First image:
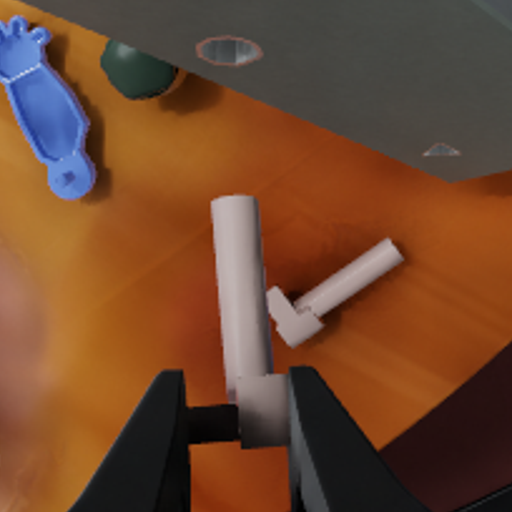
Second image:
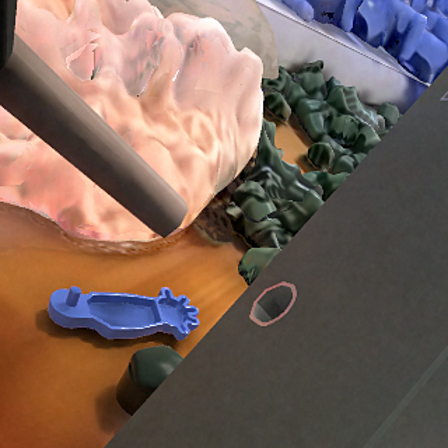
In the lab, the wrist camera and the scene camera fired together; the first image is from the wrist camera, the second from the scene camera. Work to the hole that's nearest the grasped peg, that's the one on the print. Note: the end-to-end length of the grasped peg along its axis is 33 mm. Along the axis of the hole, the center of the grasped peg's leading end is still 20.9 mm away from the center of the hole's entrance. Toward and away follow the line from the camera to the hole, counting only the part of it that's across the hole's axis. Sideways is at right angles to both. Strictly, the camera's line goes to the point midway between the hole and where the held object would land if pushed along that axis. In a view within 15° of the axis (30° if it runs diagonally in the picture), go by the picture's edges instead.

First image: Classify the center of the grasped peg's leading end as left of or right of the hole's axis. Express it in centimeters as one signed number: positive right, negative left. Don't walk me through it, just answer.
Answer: +0.19

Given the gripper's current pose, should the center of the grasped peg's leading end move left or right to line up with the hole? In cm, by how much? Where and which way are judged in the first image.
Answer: Left, 0.19 cm

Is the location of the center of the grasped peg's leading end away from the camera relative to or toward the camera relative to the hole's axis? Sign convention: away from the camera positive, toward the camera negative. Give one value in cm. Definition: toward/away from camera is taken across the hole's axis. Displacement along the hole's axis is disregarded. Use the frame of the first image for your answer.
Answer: +0.22

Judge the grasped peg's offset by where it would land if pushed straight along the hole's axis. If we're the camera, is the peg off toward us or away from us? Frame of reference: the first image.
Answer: away from us

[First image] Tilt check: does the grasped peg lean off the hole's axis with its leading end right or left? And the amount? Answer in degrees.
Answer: Left, 7.4°

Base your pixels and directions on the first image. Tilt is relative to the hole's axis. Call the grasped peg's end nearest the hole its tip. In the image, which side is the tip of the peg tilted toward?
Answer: Left
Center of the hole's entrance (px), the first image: (228, 51)
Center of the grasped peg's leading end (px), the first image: (234, 201)
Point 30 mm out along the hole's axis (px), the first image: (216, 264)
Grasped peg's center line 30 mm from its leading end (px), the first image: (253, 427)
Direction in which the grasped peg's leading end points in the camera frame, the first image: [-0.08, -0.95, 0.32]
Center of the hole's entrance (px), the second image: (272, 303)
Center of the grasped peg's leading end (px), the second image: (170, 219)
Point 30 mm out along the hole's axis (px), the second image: (133, 144)
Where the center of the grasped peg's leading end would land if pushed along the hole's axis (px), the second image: (260, 315)
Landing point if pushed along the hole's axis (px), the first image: (241, 59)
